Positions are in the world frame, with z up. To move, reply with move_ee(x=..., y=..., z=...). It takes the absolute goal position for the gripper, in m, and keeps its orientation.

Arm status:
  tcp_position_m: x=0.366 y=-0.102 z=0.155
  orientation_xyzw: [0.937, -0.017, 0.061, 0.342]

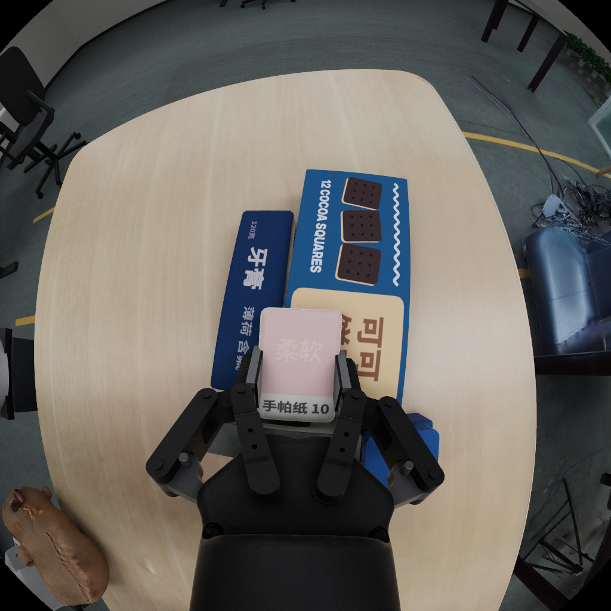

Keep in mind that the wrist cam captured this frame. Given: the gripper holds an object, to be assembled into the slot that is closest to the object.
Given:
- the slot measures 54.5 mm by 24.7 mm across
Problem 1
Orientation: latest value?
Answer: [0.937, -0.017, 0.061, 0.342]
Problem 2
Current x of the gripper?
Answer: 0.366
